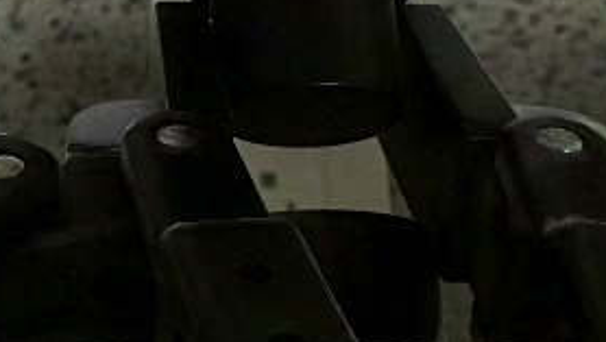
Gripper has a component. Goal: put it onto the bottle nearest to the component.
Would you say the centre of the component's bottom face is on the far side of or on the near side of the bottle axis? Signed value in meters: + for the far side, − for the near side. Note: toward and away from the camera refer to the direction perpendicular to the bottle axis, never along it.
+0.0054

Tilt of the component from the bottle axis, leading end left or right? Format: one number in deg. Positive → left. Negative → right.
0

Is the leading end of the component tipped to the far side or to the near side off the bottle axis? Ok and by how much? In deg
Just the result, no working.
Near side, 2°

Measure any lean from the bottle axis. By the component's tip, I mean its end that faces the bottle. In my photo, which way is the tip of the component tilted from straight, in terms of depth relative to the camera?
Toward the camera
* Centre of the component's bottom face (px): (312, 235)
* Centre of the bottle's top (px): (307, 119)
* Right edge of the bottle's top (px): (406, 116)
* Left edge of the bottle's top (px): (211, 123)
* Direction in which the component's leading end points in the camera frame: [0.02, -0.90, 0.43]
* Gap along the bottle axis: 0.0137 m
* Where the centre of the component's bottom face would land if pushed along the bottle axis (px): (306, 133)
